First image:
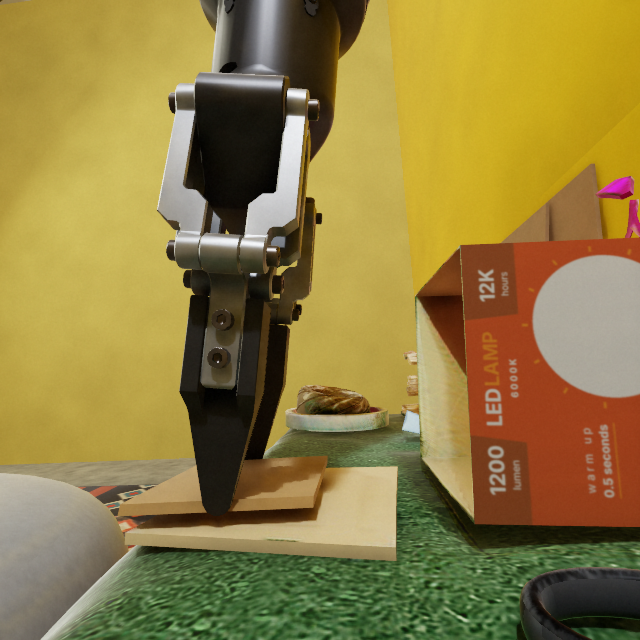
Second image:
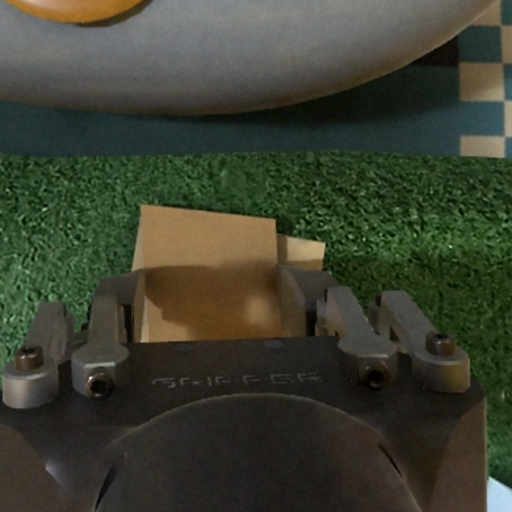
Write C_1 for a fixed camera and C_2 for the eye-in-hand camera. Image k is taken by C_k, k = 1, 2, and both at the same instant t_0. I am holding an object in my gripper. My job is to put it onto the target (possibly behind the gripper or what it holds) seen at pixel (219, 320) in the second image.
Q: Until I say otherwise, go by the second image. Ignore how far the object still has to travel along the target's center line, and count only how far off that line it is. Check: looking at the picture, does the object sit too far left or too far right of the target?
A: Too far left

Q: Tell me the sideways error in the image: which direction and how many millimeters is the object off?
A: Left, 4 mm

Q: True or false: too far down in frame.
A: False
